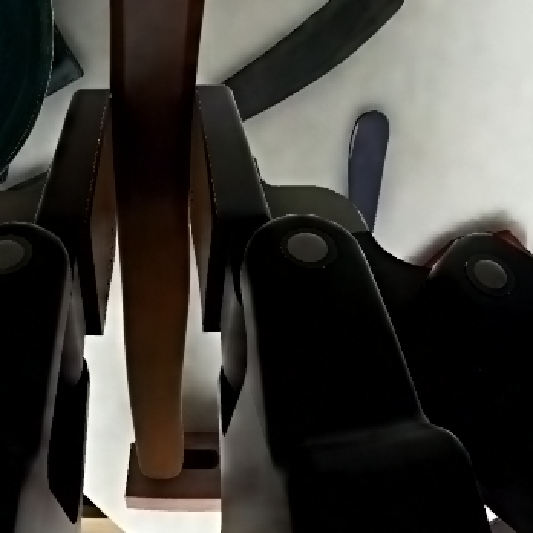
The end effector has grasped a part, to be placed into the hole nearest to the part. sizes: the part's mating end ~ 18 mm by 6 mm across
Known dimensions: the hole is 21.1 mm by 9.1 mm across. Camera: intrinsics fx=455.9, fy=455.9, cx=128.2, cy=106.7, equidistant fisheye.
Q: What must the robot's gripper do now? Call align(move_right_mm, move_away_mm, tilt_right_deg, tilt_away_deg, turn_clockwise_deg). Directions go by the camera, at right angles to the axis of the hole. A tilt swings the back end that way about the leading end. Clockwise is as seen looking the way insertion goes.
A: align(13.0, 9.5, 0, 0, 3)
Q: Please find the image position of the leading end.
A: [160, 474]
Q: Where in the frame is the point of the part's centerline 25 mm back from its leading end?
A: [161, 456]
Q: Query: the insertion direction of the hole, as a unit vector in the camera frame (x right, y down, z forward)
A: [0.04, 0.90, 0.43]
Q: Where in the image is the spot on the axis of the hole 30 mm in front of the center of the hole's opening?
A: [196, 435]
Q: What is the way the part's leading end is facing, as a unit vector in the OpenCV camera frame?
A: [0.05, 0.90, 0.43]
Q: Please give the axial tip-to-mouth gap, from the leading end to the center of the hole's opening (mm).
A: 0.4 mm
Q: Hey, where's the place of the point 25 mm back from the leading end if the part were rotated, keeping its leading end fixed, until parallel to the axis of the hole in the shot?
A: [161, 456]
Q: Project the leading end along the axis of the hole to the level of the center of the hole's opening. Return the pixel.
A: [160, 474]
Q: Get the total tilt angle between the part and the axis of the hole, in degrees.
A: 1°
